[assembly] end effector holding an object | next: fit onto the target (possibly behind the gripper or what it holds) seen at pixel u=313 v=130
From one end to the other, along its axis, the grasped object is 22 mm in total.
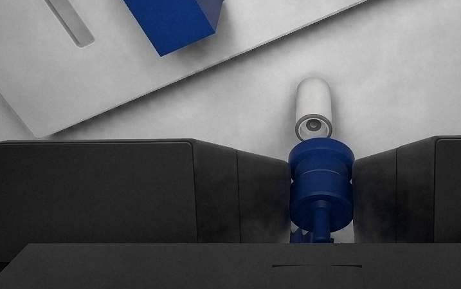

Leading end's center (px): (321, 159)
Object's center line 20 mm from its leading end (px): (321, 234)
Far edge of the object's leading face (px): (321, 181)
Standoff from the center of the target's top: 8.5 mm
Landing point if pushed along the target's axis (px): (321, 136)

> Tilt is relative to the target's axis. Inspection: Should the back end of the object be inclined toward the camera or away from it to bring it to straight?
The back end should be inclined 10° toward the camera.

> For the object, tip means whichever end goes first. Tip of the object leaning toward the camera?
Yes

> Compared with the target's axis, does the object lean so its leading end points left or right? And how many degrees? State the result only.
Right, 1 deg

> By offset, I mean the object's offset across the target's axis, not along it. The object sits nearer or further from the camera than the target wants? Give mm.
Further, 1.6 mm.

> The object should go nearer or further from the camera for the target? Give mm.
Nearer, 1.6 mm.
